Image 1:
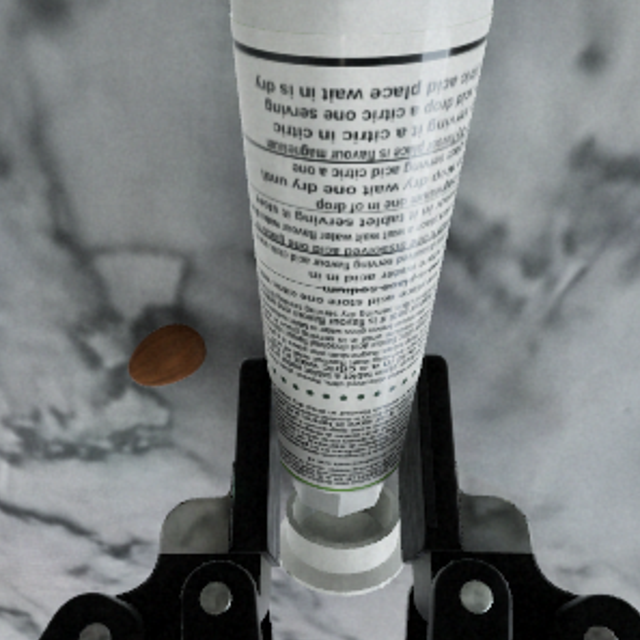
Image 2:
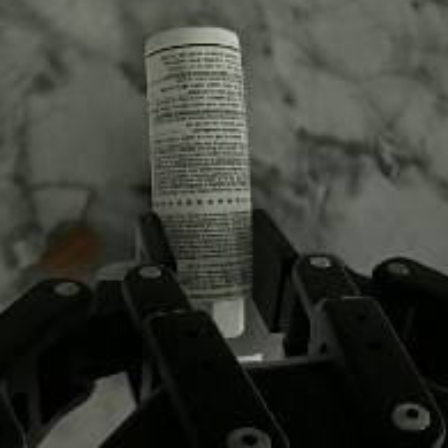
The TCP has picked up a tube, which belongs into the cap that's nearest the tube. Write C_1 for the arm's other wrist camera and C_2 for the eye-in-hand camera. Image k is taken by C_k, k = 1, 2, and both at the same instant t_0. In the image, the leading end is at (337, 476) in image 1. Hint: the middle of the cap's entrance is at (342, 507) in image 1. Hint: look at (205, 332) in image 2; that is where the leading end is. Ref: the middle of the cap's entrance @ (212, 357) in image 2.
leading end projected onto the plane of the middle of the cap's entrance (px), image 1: (337, 500)
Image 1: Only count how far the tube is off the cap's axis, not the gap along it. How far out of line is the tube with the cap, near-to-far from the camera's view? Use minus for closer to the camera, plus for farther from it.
+2.5 mm
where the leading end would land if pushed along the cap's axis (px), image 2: (206, 357)
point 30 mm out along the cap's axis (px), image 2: (205, 257)
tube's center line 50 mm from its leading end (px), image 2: (200, 164)
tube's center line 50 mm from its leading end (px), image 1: (346, 290)
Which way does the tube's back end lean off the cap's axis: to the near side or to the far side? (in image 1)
near side
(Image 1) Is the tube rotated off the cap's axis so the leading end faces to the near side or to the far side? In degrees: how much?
far side, 13°
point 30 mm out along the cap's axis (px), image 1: (345, 402)
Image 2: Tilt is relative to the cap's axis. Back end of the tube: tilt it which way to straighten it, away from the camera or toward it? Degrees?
Away from the camera, 13°
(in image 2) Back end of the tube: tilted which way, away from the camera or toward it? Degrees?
Toward the camera, 13°
